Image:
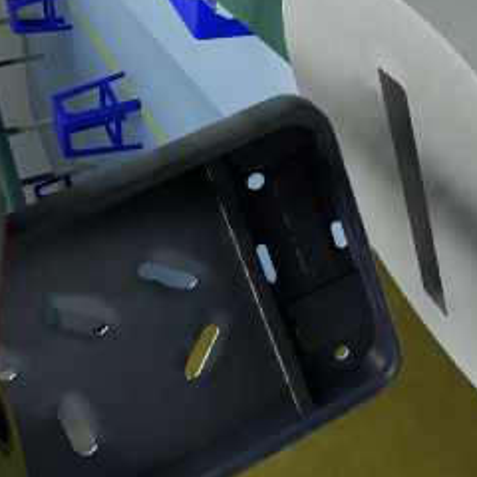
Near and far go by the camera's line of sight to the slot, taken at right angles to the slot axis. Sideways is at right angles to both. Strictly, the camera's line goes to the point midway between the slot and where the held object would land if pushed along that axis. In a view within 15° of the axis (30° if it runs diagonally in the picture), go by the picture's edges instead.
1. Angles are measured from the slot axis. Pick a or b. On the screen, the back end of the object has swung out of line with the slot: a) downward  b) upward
b
